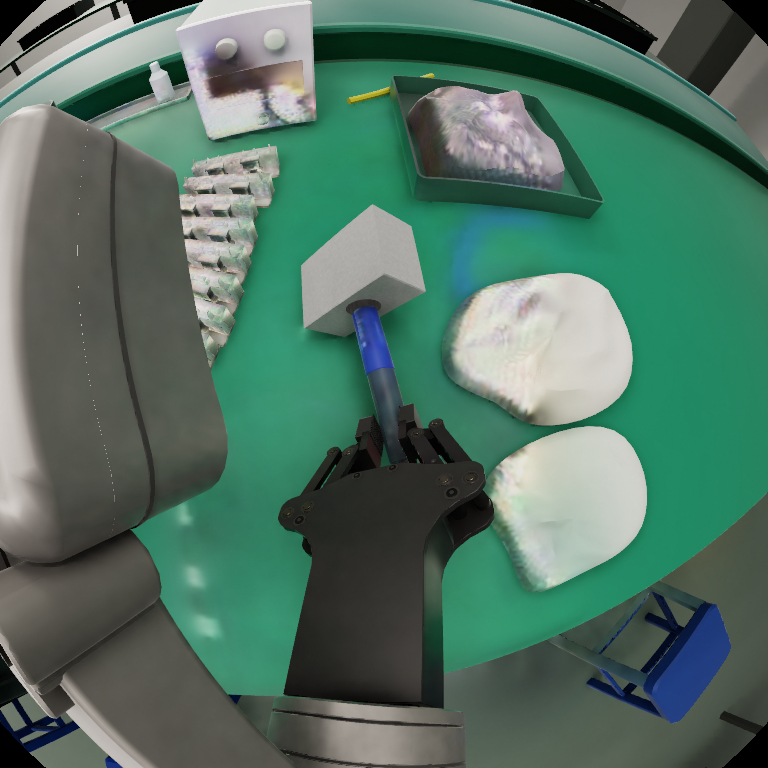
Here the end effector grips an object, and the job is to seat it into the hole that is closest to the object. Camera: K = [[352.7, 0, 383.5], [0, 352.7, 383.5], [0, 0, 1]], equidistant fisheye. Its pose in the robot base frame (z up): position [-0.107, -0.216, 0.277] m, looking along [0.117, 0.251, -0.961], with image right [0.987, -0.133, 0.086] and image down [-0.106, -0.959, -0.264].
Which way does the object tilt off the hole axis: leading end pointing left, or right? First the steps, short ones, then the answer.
Leading end at [364, 311]
50 mm back along its center line: [383, 384]
If it were straight, that would be at [374, 387]
The difference has a component of 10.0 px right
At about 1.69 px/mm, that's 10.0 / 1.69 = 5.9 mm
Its tail end leans asin(5.9 / 50) = 7° that way, so its leading end points left
Answer: Left
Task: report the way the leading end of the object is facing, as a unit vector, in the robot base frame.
[-0.11, 0.99, -0.03]
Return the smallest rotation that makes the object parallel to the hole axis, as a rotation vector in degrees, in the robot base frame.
[2, 0, -7]
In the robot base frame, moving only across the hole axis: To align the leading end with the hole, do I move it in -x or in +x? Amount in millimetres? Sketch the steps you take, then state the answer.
Move right ≈ -0.1 mm, along [1.00, 0.00, 0.09]
Move away from the camera ≈ -3.1 mm, along [0.09, 0.00, -1.00]
x: -0.1 × 1.0 + -3.1 × 0.09 = -0.4 mm
Answer: 0.4 mm -x
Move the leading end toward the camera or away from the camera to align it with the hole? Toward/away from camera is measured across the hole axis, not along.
Toward
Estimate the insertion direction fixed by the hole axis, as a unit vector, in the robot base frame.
[0.00, 1.00, 0.00]
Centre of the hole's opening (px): [363, 307]
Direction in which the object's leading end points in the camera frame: [-0.25, -0.93, 0.27]
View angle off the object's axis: 62 degrees
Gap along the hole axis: 1.2 mm
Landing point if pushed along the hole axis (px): [364, 310]
